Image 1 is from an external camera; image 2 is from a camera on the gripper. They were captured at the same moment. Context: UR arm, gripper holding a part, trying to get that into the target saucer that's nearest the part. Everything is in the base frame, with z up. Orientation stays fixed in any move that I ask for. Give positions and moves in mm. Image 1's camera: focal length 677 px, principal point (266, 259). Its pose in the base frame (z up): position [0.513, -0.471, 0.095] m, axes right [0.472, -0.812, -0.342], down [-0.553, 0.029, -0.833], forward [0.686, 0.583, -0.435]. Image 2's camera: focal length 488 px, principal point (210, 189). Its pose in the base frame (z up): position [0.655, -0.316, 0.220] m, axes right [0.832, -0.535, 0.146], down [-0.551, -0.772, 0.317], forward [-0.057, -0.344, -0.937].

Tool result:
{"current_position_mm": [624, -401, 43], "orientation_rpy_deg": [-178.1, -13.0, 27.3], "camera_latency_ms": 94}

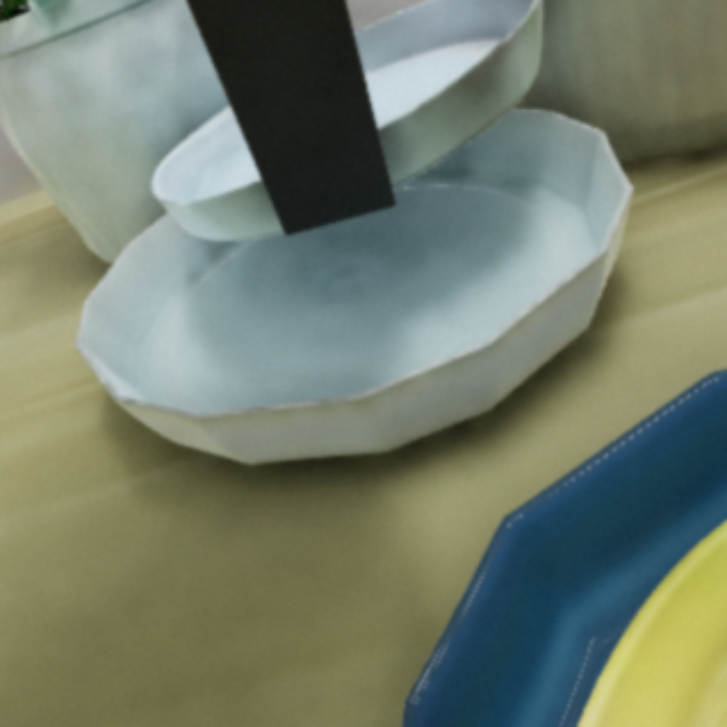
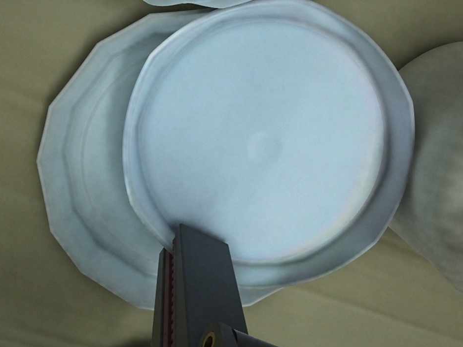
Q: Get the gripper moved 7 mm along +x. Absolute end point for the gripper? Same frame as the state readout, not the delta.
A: [631, -401, 43]
